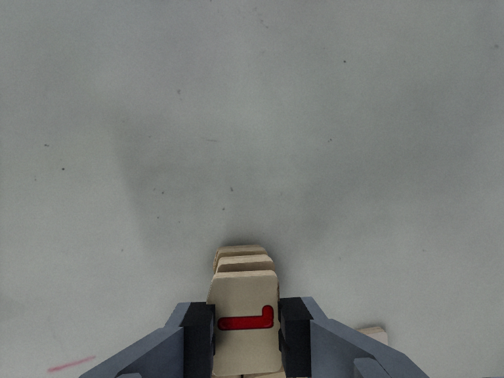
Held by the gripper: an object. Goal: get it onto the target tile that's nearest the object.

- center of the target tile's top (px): (245,301)
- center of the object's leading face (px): (243,315)
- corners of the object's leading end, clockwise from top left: (208,272), (276,269), (279,358), (209,364)
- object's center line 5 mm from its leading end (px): (243,323)
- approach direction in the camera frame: [-0.13, -0.01, 0.99]
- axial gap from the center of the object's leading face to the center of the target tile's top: 0.87 cm
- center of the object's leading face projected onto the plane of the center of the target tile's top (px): (241,302)
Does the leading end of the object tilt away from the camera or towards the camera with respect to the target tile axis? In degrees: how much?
away, 5°
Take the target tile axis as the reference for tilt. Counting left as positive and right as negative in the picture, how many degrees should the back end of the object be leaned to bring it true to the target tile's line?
-4°
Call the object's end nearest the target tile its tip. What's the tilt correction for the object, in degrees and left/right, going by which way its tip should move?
4° left
